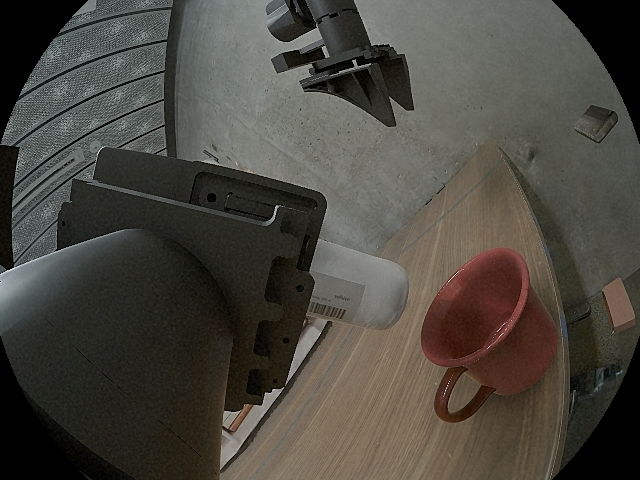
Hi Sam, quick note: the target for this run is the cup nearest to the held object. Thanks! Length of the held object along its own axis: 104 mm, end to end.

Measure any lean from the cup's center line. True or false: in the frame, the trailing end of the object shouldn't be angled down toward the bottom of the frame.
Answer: True
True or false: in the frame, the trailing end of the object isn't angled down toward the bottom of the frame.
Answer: False
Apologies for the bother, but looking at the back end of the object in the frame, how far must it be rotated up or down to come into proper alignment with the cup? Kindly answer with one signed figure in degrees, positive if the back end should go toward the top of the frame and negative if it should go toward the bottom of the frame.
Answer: +22.0°
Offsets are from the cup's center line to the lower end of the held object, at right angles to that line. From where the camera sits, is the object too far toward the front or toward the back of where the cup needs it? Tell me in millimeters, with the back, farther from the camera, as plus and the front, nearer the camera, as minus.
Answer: +18.7 mm
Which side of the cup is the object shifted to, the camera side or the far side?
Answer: The far side, 18.7 mm.
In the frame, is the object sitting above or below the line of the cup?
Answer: Below
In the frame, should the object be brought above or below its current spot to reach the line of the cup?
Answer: Above
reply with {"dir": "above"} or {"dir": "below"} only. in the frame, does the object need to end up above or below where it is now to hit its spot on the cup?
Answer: {"dir": "above"}
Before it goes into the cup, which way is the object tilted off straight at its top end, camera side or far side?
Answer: Camera side
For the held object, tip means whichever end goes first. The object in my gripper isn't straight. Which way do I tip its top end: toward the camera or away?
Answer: Away from the camera.
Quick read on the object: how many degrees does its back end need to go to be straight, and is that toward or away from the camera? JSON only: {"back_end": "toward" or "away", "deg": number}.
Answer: {"back_end": "away", "deg": 5.4}
